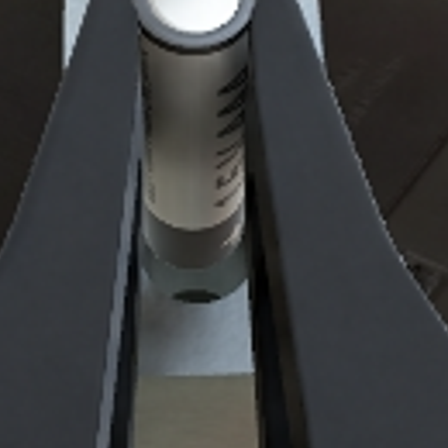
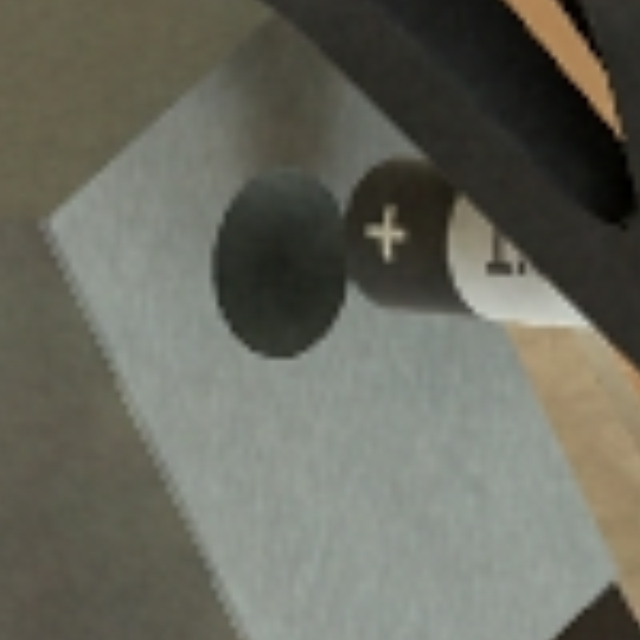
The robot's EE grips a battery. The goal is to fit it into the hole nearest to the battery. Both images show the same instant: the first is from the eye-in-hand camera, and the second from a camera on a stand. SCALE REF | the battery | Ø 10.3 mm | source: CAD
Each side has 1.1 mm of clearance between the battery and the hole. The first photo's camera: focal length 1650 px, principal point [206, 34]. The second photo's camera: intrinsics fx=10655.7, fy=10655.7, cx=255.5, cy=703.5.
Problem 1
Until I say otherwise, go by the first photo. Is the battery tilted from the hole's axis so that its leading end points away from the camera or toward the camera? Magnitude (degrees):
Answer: toward, 1°

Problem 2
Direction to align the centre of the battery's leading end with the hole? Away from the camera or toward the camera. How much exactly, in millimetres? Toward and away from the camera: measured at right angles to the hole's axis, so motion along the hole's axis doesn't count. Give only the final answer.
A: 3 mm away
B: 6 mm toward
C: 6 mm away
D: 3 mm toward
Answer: A

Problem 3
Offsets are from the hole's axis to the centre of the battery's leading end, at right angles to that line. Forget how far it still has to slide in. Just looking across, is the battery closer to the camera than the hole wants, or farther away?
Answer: closer

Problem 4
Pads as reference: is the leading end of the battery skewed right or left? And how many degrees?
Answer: 0°

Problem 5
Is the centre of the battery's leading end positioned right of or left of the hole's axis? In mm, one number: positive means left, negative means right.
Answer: 1

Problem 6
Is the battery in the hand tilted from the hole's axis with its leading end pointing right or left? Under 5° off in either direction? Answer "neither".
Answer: neither

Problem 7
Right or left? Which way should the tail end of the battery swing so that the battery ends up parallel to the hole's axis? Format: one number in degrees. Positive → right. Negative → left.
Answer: 1
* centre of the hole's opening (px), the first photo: [198, 250]
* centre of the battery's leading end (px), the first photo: [192, 232]
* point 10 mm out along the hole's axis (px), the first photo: [199, 210]
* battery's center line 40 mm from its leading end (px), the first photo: [193, 21]
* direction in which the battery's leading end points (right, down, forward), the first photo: [-0.01, 0.54, 0.84]
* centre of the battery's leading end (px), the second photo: [381, 232]
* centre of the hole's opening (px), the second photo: [282, 263]
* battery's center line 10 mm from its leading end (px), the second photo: [491, 240]
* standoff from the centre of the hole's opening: 10 mm
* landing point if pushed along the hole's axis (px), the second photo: [275, 225]
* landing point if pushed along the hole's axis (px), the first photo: [191, 271]
